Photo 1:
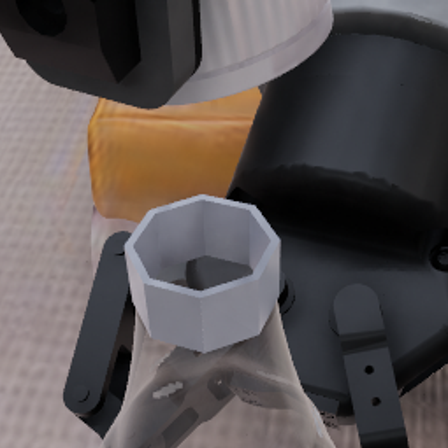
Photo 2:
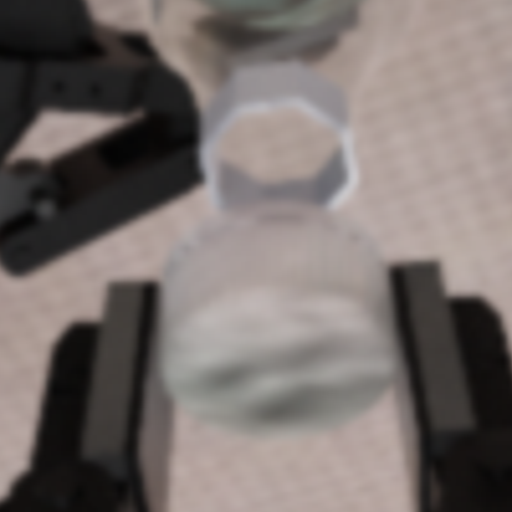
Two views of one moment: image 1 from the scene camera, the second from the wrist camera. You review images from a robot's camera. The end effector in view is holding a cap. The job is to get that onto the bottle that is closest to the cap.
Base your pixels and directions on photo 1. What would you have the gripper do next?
Swing the cap's back end 11 degrees right and 5 degrees toward the camera, pivoting on its leading end. Move the cap 4 mm left and 2 mm away from the camera. Then push it straight on.
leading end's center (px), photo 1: (216, 45)
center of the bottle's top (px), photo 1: (201, 242)
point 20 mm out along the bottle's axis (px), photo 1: (195, 142)
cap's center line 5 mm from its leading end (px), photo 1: (207, 10)
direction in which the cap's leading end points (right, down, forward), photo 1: [0.28, 0.71, 0.65]
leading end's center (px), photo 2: (275, 279)
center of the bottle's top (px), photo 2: (278, 167)
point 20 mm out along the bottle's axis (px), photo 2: (278, 237)
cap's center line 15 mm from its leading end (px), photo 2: (279, 364)
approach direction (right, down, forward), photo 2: [-0.05, -0.45, 0.89]
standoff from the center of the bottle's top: 37 mm
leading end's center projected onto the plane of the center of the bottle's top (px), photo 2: (275, 145)
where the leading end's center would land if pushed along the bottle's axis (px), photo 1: (224, 249)
